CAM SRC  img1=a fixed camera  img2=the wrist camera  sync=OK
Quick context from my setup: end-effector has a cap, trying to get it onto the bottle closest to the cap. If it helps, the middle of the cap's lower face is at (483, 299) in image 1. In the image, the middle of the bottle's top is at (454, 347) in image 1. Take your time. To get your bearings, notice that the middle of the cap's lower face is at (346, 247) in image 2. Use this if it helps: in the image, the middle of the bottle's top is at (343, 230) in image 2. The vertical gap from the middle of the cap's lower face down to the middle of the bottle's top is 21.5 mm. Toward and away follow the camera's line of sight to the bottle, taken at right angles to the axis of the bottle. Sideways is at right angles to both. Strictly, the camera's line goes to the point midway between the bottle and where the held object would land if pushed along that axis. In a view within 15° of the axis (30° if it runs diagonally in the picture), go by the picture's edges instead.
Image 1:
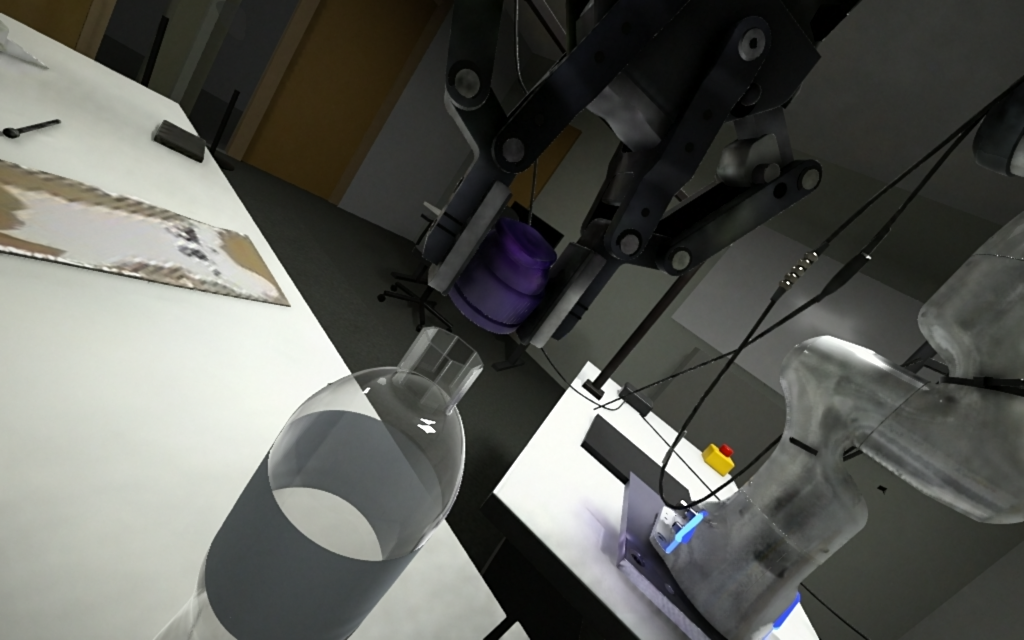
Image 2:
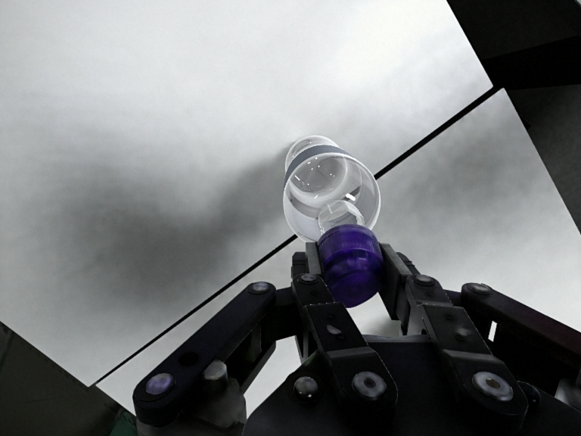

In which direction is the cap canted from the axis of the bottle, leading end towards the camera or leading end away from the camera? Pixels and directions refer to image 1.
away
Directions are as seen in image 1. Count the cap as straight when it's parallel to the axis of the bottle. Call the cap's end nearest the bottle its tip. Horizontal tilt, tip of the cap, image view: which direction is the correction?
Right
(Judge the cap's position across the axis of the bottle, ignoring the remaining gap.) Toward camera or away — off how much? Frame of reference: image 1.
1.3 mm toward the camera.
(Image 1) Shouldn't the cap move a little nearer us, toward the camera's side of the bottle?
No
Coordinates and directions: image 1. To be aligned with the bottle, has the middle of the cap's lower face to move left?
no
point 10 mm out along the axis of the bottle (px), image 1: (469, 325)
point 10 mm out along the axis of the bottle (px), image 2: (346, 237)
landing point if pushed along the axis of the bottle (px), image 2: (340, 232)
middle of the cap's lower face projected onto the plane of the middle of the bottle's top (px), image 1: (450, 345)
